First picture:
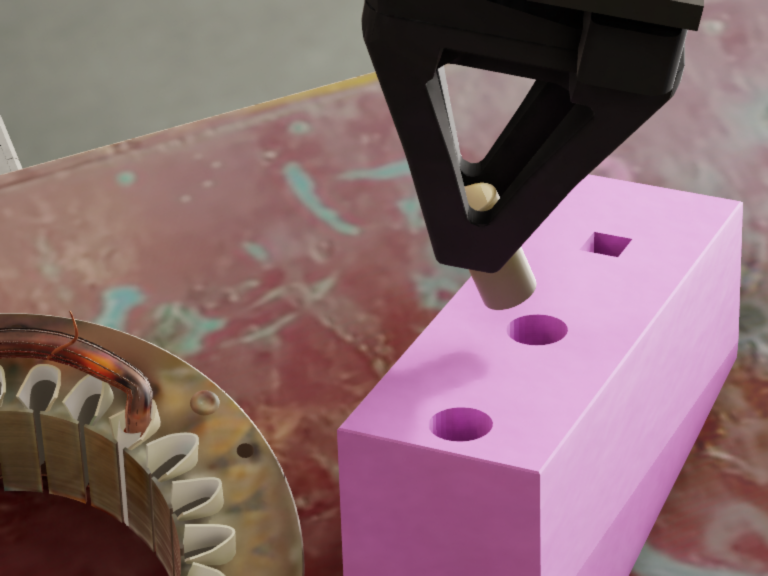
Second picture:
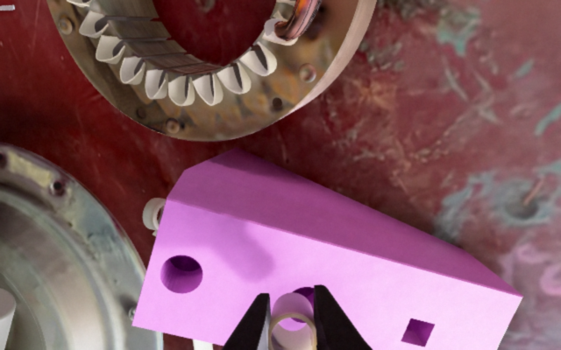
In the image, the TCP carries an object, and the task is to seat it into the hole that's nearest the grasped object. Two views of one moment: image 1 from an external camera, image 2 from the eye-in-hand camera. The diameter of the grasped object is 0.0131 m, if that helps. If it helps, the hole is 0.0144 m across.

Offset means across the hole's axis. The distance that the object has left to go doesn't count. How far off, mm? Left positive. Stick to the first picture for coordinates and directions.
6.2 mm
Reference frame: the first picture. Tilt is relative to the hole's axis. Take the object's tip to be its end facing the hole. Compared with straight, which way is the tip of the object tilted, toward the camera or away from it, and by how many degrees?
Away from the camera, 5°
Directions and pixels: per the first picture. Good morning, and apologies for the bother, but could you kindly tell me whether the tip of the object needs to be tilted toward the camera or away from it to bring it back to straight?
Toward
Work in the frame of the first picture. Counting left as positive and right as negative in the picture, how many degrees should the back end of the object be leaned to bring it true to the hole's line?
-19°
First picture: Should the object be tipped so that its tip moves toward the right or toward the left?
Its tip should move toward the left.
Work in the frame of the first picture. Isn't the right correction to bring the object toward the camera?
No
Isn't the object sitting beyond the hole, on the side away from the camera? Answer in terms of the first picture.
No
